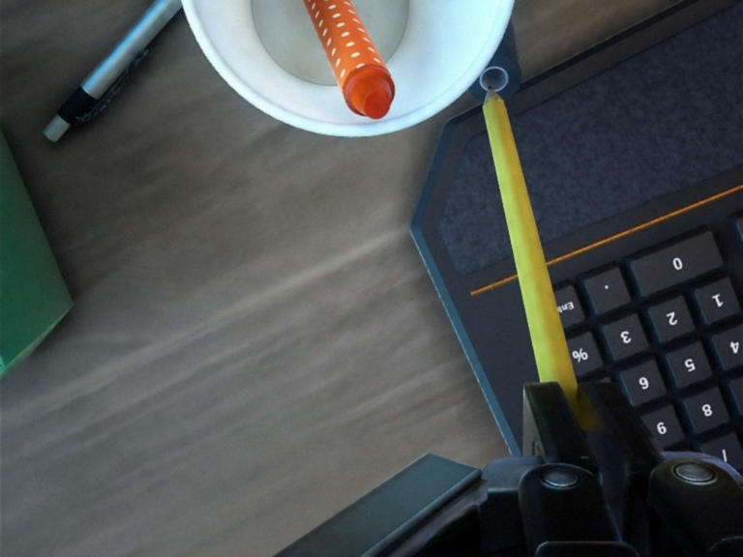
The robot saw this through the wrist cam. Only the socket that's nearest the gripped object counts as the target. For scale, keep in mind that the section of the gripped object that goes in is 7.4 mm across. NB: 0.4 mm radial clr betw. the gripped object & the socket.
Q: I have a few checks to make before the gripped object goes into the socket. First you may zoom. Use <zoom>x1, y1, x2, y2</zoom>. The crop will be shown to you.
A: <zoom>410, 40, 530, 160</zoom>
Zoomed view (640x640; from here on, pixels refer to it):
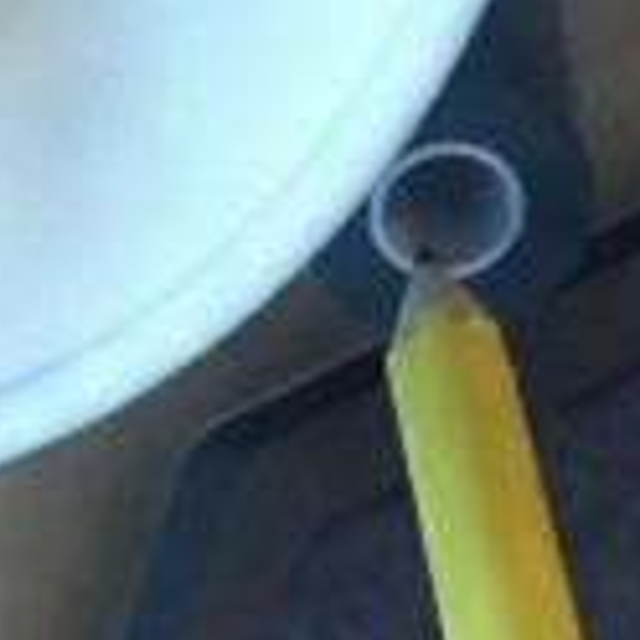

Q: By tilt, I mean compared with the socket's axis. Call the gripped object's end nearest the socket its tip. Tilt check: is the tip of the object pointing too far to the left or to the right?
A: left

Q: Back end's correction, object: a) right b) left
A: b

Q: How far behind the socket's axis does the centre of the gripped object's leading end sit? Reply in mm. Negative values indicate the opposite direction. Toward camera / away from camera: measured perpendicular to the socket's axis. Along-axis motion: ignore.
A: 2

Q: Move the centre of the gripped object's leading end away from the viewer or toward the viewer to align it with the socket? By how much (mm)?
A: 2 mm toward

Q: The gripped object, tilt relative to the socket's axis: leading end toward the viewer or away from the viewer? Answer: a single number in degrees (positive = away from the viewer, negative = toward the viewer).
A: 6

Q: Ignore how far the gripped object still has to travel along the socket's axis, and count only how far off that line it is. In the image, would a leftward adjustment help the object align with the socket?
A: No

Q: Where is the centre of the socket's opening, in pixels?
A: (446, 211)

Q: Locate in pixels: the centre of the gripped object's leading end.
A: (421, 249)

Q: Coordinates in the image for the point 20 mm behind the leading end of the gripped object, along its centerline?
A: (455, 392)

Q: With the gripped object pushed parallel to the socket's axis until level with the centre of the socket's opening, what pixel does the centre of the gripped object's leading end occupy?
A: (420, 241)

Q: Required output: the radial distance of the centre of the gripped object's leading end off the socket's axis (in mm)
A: 3
